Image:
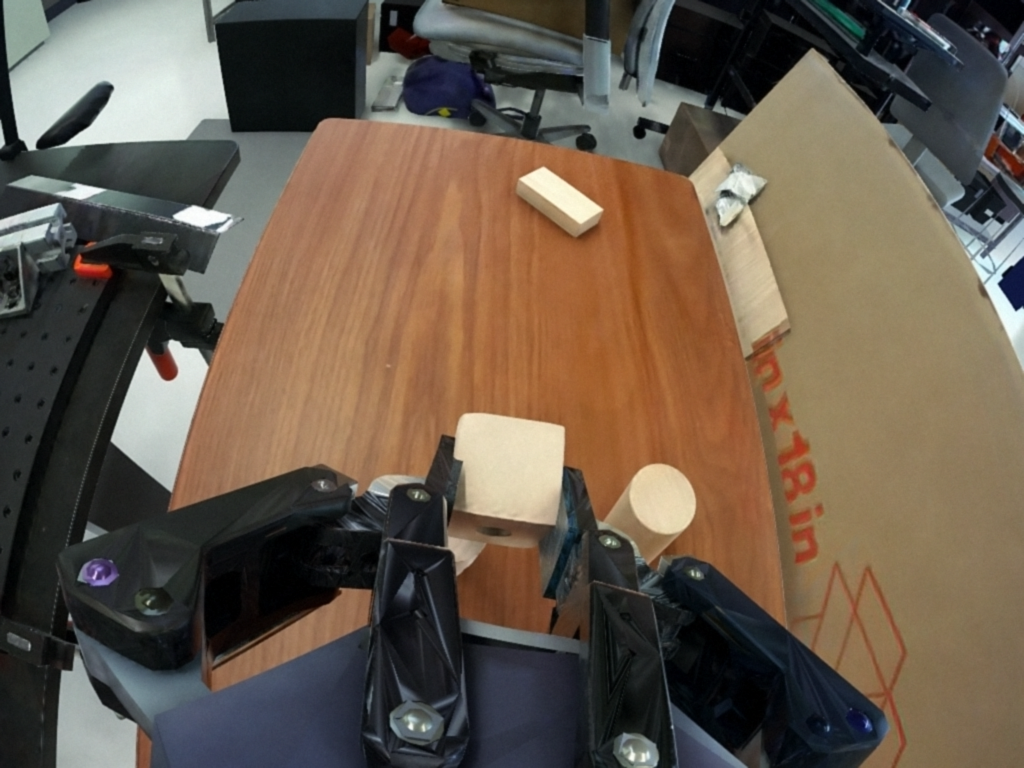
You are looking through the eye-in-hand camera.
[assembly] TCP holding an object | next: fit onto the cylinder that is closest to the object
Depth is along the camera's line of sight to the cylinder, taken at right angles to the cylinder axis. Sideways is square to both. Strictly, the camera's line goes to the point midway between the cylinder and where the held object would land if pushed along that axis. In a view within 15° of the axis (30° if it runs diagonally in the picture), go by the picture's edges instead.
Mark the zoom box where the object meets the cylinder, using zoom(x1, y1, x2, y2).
zoom(310, 380, 560, 630)
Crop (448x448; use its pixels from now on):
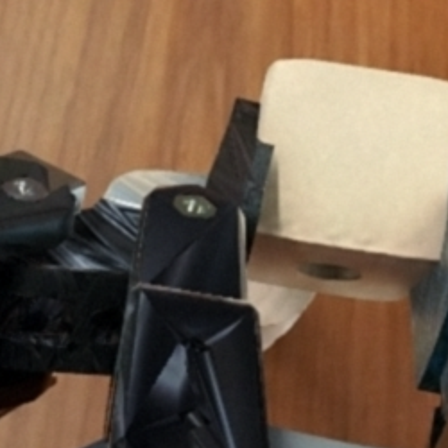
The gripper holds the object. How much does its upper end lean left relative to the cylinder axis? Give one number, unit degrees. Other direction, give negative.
-1
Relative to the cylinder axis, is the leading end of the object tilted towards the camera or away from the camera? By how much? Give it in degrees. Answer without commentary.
0°
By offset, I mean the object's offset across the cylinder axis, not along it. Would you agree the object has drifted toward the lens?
No
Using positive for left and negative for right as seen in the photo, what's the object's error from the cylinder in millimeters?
-8 mm
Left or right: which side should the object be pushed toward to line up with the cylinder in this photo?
left
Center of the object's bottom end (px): [324, 212]
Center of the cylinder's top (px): [255, 258]
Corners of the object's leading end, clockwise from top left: [254, 121], [412, 149], [398, 305], [228, 278]
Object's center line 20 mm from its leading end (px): [345, 174]
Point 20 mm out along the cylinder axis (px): [264, 232]
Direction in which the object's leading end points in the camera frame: [-0.20, 0.49, 0.85]
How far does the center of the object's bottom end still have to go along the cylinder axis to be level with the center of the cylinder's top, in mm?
Unclear when looking along the axis: probably 24 to 45 mm. A look from the side would help.
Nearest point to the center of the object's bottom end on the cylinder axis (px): [271, 211]
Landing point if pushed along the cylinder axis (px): [300, 259]
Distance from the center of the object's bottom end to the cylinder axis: 9 mm
